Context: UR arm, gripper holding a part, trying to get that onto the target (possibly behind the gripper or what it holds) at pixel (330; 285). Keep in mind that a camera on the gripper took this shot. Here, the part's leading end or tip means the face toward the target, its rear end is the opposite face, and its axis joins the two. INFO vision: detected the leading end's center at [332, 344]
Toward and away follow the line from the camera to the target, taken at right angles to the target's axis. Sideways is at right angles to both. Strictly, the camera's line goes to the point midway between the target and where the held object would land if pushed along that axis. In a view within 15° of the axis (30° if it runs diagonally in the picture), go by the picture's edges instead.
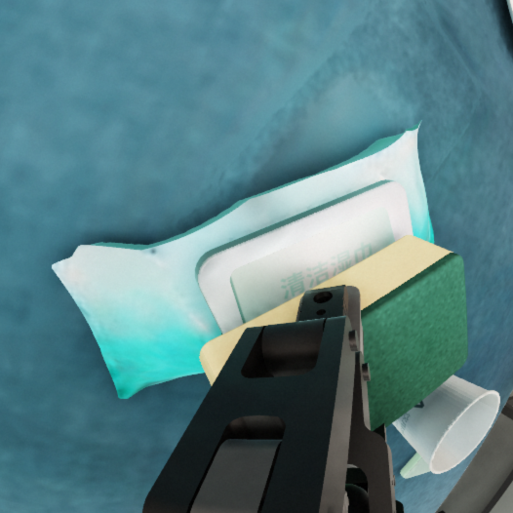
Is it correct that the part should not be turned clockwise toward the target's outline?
No
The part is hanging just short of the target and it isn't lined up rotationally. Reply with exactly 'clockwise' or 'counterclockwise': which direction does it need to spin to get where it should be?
clockwise
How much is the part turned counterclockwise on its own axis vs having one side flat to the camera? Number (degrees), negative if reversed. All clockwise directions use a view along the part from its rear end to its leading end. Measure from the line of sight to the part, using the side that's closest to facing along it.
-22
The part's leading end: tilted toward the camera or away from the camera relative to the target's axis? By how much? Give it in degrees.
0 deg
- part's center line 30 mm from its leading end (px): [374, 380]
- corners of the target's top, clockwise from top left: [191, 265], [406, 173], [421, 294], [250, 394]
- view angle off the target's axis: 40 deg
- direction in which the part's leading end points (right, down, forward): [-0.50, -0.19, 0.84]
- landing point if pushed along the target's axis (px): [319, 333]
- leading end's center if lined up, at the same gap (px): [344, 294]
